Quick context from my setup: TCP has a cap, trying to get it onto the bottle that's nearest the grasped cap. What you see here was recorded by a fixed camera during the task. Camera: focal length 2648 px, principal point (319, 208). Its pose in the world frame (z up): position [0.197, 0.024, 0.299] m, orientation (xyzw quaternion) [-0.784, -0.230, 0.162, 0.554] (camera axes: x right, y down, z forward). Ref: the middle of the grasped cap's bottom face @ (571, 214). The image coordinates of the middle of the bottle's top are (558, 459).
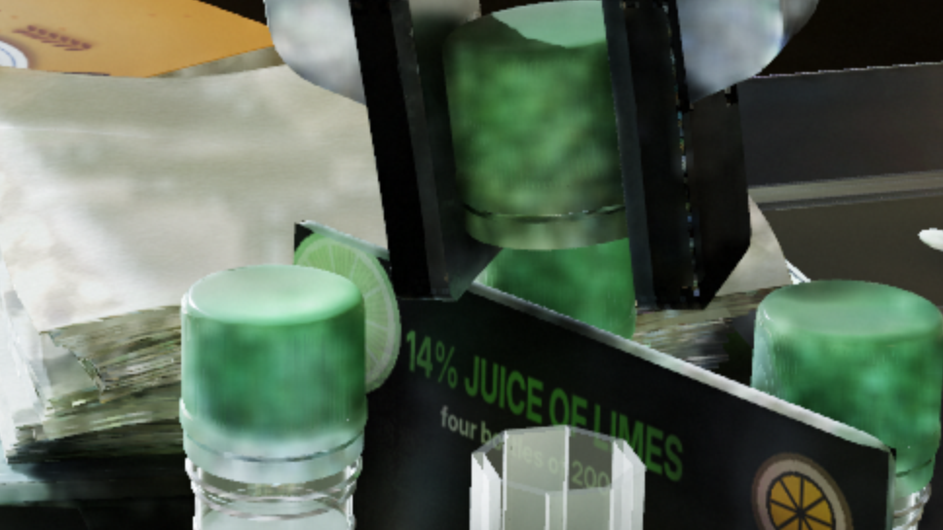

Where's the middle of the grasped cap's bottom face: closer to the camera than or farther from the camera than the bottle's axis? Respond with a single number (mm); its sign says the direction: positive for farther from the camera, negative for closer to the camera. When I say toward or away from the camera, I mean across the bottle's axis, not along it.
-0.1
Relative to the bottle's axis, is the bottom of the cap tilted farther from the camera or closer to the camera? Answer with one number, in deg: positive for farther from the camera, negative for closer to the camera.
-1
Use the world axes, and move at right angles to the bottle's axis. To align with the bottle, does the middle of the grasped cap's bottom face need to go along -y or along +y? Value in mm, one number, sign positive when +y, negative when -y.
-0.2
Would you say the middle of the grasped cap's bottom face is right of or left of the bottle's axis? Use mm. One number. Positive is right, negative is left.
0.6
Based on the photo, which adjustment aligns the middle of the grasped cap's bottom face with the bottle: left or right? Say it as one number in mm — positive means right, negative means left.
-0.6
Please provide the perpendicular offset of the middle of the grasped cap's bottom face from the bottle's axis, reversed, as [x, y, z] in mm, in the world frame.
[-0.5, -0.2, 0.0]
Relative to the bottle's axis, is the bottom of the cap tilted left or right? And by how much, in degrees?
8° right
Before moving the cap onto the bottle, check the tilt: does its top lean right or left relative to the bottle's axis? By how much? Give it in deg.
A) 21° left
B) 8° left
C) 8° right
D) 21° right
B
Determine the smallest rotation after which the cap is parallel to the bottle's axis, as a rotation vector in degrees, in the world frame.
[-2, 8, 0]
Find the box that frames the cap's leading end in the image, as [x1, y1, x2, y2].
[465, 181, 679, 250]
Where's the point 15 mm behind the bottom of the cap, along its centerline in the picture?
(557, 90)
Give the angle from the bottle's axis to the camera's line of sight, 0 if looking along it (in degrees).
65
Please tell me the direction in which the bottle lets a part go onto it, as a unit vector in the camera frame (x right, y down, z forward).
[0.00, 0.94, 0.33]
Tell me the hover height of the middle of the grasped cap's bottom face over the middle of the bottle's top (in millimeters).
31.3
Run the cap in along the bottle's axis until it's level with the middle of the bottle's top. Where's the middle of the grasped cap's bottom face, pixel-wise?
(562, 460)
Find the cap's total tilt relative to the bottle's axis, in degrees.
8
